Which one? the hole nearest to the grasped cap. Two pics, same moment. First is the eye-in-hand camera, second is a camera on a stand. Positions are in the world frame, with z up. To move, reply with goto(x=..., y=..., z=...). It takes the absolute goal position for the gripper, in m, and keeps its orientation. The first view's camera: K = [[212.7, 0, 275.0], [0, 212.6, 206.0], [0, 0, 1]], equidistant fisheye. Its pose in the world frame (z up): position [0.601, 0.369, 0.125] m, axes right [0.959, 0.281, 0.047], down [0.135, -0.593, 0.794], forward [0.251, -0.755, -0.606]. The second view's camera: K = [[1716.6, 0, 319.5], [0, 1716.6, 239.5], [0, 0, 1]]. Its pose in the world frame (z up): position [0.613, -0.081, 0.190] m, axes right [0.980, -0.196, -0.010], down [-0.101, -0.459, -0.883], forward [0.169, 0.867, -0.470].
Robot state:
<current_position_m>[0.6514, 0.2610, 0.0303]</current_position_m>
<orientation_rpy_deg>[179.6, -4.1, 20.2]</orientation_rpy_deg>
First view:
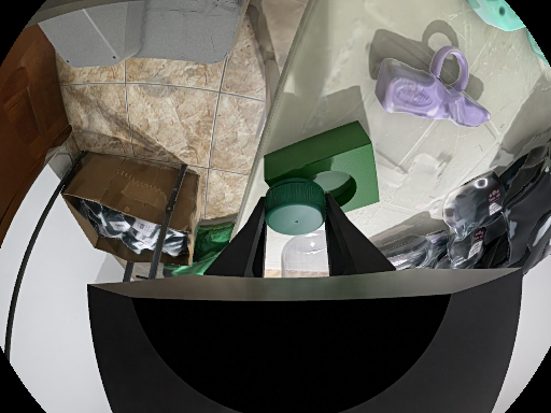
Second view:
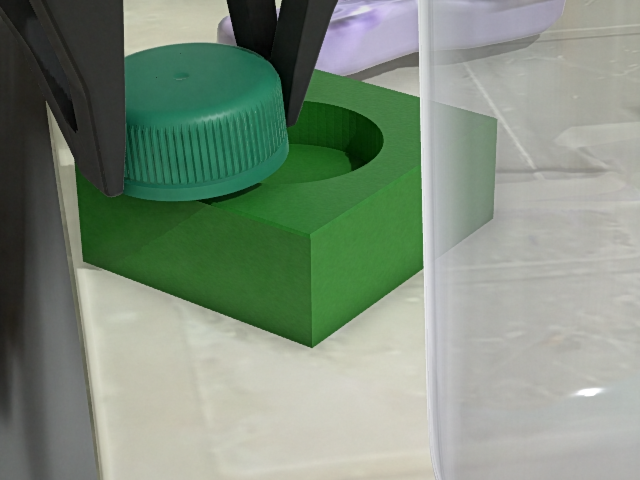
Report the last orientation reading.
[179.6, -4.1, 20.2]
